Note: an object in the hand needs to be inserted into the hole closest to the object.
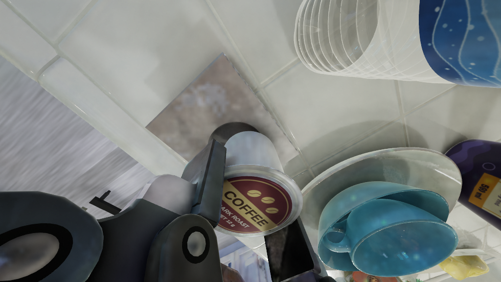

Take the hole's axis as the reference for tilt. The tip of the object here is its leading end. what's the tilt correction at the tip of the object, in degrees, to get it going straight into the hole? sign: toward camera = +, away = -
-3°
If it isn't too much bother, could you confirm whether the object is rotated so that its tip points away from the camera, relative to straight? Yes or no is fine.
No
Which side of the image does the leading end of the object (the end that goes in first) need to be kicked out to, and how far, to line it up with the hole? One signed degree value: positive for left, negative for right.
5°
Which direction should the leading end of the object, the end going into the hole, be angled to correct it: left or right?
left
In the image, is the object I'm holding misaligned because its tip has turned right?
Yes
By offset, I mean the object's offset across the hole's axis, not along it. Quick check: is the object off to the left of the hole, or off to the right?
It's off to the right.
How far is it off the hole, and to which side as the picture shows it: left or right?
9 mm to the right
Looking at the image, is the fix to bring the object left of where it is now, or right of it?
The fix is to bring it left.
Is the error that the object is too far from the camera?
Yes
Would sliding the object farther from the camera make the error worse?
Yes
